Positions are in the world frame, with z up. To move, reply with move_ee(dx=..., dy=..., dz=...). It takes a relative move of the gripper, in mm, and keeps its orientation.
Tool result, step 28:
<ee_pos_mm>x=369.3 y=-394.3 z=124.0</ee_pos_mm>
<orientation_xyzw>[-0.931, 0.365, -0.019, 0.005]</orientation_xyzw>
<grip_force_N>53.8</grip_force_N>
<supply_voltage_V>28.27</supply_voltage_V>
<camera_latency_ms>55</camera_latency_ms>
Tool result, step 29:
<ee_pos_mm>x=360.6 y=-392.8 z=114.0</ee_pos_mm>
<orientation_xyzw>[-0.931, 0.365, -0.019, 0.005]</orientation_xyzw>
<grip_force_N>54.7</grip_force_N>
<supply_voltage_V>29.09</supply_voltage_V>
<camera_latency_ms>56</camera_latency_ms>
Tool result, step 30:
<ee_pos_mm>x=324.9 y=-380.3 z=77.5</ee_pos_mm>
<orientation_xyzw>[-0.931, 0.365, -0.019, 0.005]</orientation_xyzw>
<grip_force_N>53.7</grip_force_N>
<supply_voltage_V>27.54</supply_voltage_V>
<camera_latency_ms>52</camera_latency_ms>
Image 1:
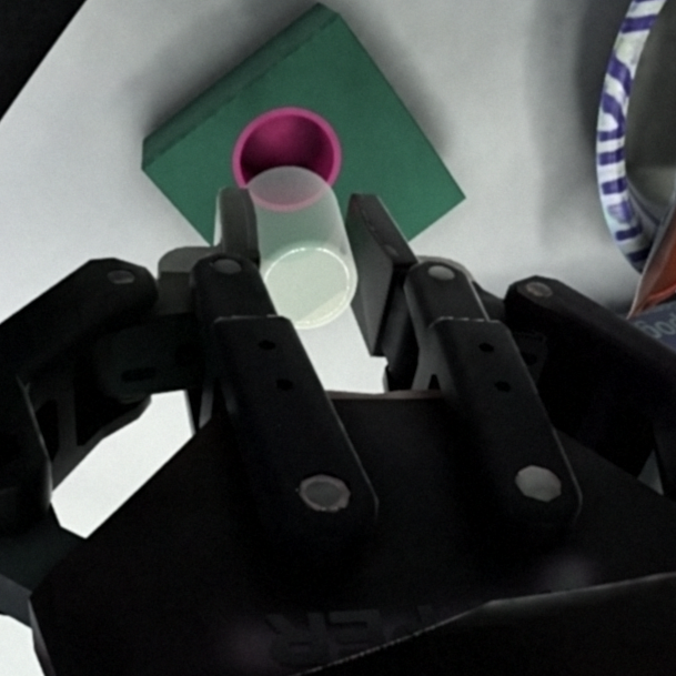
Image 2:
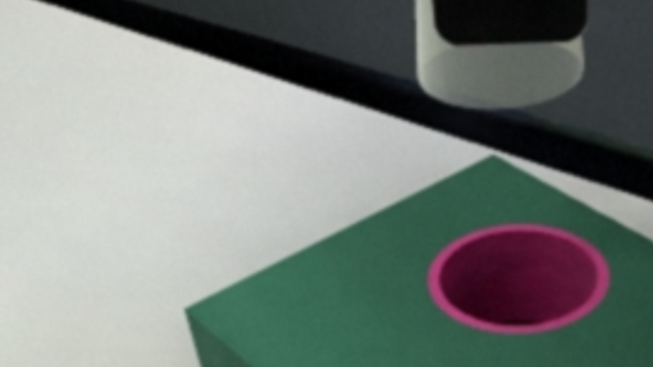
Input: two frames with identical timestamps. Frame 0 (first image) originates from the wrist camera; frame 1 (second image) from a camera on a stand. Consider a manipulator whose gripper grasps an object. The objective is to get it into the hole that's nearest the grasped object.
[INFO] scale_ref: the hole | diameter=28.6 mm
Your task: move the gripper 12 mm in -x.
move_ee(dx=-12.0, dy=0.0, dz=0.0)

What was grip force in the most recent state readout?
53.7 N

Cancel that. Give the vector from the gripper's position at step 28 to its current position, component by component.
x=-44.4 y=14.0 z=-46.5
